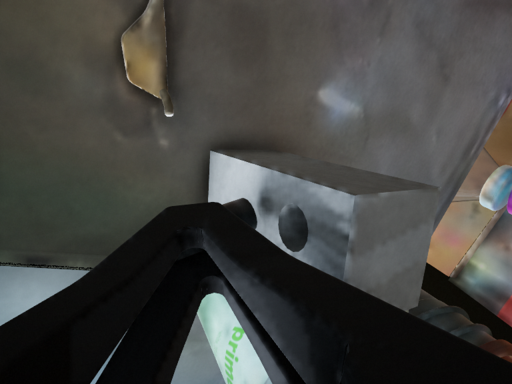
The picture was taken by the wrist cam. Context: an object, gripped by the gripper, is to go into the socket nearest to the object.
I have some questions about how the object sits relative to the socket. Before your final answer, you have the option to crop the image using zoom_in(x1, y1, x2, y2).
zoom_in(200, 150, 320, 270)
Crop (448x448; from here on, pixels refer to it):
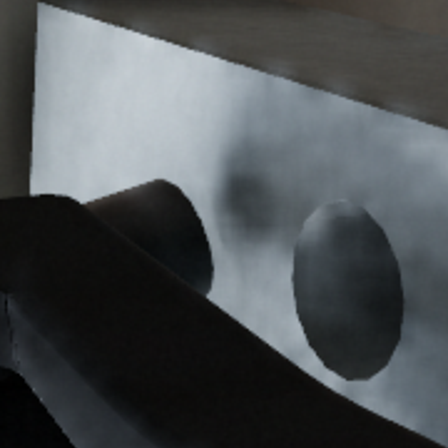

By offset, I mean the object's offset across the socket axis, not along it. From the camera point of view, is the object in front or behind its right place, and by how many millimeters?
Behind, 13 mm

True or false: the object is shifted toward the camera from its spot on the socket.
False

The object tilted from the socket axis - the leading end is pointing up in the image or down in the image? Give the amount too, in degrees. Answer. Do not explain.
up, 12°

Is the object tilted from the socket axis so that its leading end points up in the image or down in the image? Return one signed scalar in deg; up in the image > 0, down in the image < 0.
+12

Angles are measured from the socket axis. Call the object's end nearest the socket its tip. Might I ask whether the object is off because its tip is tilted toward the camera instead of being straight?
Yes
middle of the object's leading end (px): [183, 238]
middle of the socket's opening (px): [344, 290]
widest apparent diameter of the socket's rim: 182 px
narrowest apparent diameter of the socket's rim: 108 px
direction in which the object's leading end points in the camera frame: [0.86, -0.28, 0.43]
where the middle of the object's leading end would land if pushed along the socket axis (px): [238, 232]
